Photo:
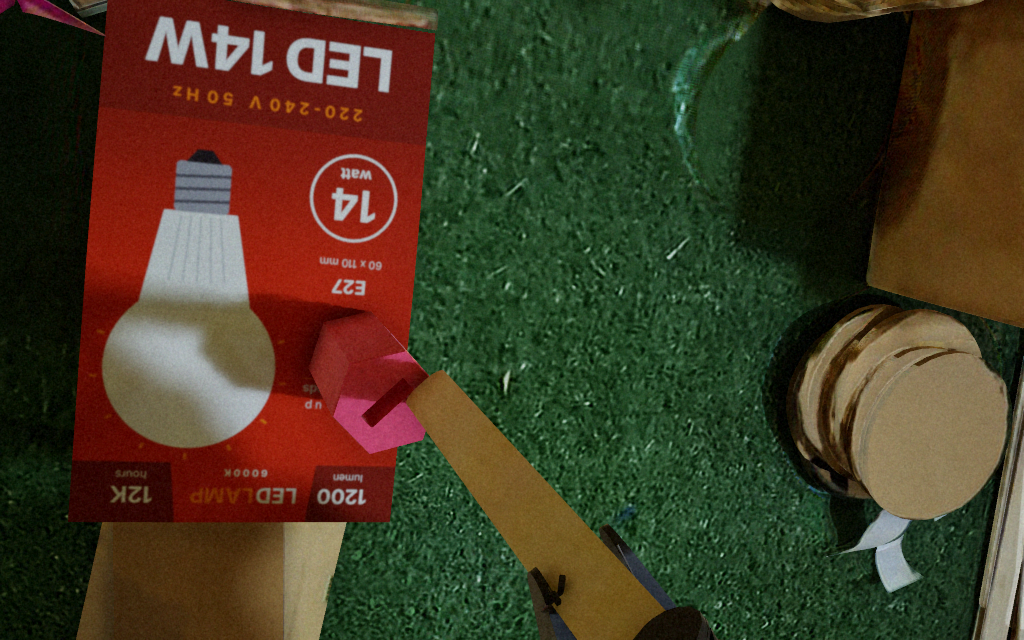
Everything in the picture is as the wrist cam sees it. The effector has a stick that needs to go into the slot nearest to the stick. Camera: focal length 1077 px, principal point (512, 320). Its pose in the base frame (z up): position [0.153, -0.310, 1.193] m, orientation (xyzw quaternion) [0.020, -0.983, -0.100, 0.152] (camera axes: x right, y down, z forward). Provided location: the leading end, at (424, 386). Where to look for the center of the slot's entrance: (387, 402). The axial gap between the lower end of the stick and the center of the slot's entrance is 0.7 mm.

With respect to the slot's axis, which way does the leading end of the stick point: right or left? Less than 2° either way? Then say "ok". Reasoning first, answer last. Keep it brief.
Leading end at (424, 386)
50 mm back along its center line: (496, 473)
If it were straight, that would be at (493, 467)
The difference has a component of 3.1 px right
At about 6.05 px/mm, that's 3.1 / 6.05 = 0.5 mm
Its rear end leans asin(0.5 / 50) = 1° that way, so its leading end points left
So: ok
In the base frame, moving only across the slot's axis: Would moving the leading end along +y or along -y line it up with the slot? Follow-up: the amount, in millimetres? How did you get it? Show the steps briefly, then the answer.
Move right ≈ -7.6 mm, along [-1.00, -0.07, 0.00]
Move toward the bottom of the picture ≈ 3.0 mm, along [-0.07, 1.00, 0.00]
y: -7.6 × -0.07 + 3.0 × 1.0 = 3.5 mm
So: 3.5 mm +y
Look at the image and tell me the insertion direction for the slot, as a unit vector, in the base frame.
[0.00, 0.00, -1.00]
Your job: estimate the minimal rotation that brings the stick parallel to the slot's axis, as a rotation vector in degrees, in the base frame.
[1, 1, 0]
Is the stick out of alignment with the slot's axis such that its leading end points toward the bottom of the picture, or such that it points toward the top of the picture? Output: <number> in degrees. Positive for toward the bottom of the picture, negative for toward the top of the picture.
-1
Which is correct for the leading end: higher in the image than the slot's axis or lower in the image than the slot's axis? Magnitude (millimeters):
3.0 mm higher
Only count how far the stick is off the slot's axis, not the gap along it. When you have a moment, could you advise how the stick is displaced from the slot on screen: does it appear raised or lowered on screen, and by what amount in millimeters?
Raised, 3.0 mm
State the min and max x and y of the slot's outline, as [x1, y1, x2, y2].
[360, 377, 414, 428]
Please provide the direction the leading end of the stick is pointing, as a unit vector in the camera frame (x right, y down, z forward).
[-0.30, -0.22, 0.93]
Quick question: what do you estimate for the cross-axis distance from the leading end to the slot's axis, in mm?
8.2
